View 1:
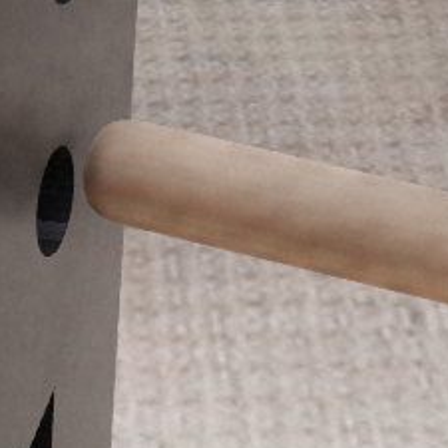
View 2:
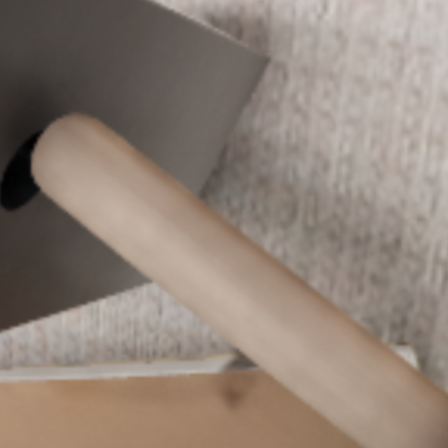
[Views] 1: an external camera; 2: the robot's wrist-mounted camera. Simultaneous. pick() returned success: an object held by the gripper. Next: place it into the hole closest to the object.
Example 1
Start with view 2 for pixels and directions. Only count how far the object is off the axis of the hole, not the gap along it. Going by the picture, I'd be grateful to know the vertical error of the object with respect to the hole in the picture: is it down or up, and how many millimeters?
Up, 6.3 mm

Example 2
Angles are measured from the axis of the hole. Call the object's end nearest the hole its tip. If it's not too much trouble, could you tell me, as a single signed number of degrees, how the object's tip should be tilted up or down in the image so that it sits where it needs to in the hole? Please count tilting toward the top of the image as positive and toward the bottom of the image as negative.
-5°

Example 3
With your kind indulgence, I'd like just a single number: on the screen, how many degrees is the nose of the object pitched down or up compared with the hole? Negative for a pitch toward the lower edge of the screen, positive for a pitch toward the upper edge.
+5°

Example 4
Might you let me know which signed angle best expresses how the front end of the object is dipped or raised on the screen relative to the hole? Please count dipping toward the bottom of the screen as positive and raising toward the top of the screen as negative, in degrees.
-5°

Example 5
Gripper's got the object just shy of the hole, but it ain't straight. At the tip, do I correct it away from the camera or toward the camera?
Away

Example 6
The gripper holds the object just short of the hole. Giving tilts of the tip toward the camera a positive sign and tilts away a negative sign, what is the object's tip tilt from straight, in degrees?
+5°

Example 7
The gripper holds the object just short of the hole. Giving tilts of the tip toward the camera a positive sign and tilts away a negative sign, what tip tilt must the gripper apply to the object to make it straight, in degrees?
-5°

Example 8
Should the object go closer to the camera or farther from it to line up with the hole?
Farther

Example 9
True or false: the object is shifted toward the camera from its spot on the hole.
True

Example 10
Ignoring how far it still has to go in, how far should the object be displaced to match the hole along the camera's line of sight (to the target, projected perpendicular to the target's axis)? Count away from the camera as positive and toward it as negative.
+5.9 mm
